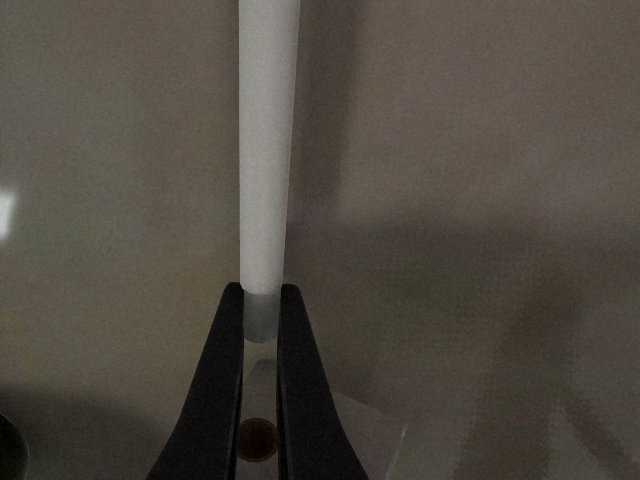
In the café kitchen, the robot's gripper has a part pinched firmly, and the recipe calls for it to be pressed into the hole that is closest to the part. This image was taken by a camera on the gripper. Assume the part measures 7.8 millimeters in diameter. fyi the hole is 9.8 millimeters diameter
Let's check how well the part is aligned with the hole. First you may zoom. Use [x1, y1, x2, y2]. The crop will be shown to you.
[110, 180, 410, 480]
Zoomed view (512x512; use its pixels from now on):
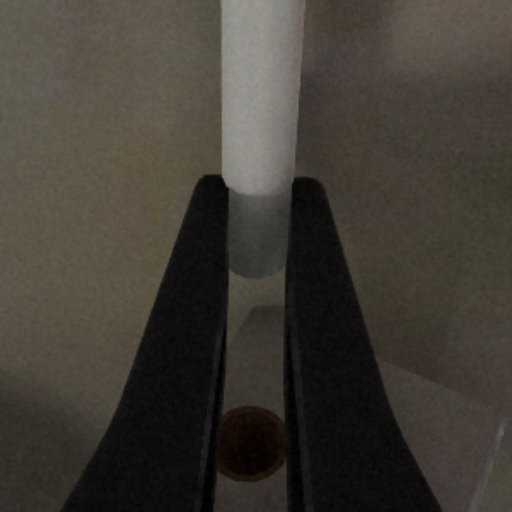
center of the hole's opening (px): [248, 442]
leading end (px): [255, 255]
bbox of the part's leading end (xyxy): [222, 230, 289, 282]
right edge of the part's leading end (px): [289, 255]
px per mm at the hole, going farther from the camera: 6.5
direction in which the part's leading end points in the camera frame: [-0.08, 0.72, 0.69]
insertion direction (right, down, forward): [-0.07, 0.72, 0.69]
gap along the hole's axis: 0.0385 m
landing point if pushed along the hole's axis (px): [253, 422]
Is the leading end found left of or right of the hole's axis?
right
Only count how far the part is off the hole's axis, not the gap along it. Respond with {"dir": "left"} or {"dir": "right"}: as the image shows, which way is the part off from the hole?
{"dir": "right"}
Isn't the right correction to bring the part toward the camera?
Yes
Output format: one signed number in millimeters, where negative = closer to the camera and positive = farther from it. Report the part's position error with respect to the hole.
3.2
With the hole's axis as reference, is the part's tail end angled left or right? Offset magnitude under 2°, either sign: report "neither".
neither
